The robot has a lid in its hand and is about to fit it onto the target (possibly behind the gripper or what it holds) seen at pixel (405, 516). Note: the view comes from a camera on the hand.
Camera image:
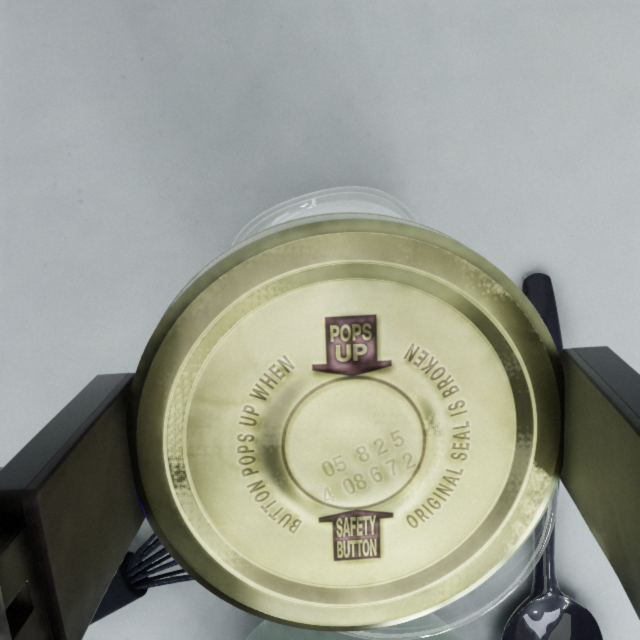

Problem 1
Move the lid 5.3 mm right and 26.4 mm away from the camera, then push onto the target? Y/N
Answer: No. Swing the lid's tail end 3° away from the camera, pivoting on its leading end. Then make that move, and push it straight on.
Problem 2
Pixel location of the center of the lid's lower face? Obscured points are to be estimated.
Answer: (346, 419)
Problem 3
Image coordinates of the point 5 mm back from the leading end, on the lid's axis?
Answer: (349, 432)
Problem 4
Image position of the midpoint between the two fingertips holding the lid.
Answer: (349, 407)
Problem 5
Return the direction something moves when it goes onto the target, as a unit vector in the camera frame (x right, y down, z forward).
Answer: [-0.06, -0.30, 0.95]
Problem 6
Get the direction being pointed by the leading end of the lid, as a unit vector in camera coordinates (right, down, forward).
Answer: [-0.06, -0.25, 0.97]
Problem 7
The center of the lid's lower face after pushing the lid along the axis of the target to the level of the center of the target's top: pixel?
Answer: (341, 398)
